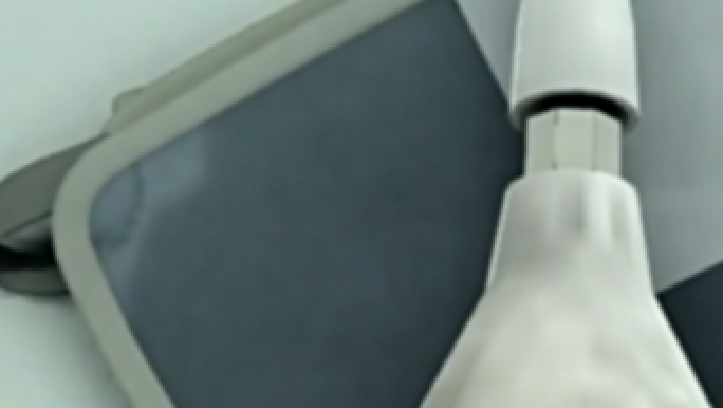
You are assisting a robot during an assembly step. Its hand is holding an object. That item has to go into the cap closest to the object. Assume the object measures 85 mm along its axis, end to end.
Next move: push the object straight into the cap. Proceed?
Yes. It's lined up and straight, so slide it straight in.
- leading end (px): (572, 128)
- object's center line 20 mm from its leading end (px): (569, 283)
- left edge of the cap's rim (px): (518, 117)
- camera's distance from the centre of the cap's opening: 24.5 cm
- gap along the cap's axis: 1 mm
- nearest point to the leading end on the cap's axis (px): (573, 128)
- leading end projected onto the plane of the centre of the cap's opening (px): (573, 117)
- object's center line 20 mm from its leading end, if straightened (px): (570, 282)
